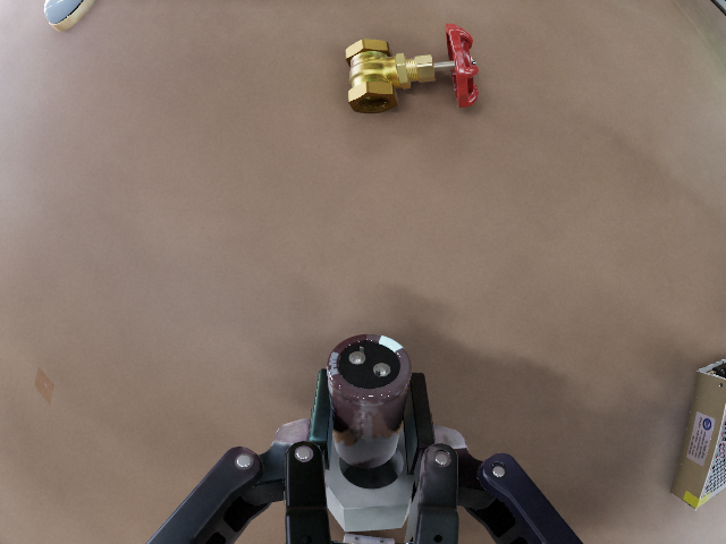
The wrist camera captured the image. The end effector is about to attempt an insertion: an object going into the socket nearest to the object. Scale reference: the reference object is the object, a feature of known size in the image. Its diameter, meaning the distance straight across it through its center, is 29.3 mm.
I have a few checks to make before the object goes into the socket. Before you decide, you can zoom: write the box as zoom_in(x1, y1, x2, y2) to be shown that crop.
zoom_in(200, 244, 500, 544)
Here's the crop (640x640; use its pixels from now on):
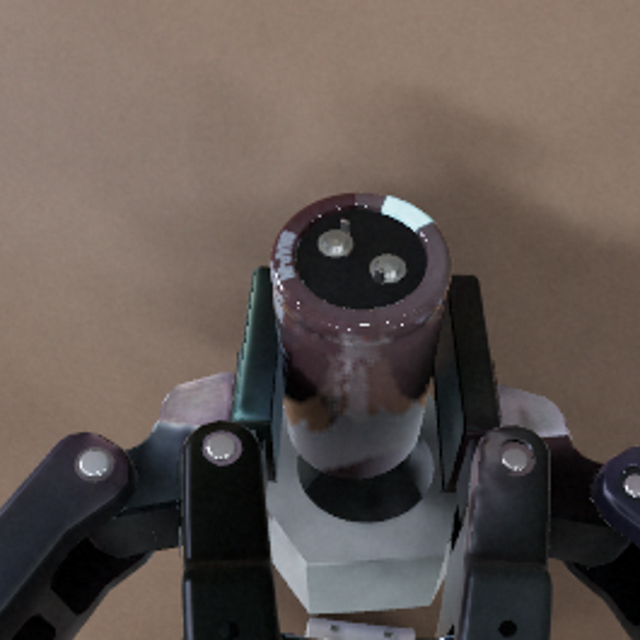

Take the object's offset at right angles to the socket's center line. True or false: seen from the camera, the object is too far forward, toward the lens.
False

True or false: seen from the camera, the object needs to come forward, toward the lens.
True

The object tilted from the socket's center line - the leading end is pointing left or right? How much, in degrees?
1 degree left

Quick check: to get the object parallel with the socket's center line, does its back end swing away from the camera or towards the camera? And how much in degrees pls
8 degrees away

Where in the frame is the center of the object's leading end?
[354, 421]

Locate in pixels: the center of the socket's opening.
[365, 464]

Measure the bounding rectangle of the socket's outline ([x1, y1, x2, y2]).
[297, 412, 433, 522]

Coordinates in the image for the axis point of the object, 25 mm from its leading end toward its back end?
[356, 366]

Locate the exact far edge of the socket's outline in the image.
[367, 411]

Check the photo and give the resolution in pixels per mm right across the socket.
4.4

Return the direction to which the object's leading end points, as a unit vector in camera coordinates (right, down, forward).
[-0.01, 0.81, 0.59]

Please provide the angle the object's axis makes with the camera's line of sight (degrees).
26

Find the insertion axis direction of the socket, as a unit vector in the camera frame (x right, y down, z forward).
[-0.01, 0.89, 0.46]

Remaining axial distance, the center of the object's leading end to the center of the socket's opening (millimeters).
9.7 mm

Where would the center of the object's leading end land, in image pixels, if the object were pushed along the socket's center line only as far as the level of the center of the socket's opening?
[353, 444]
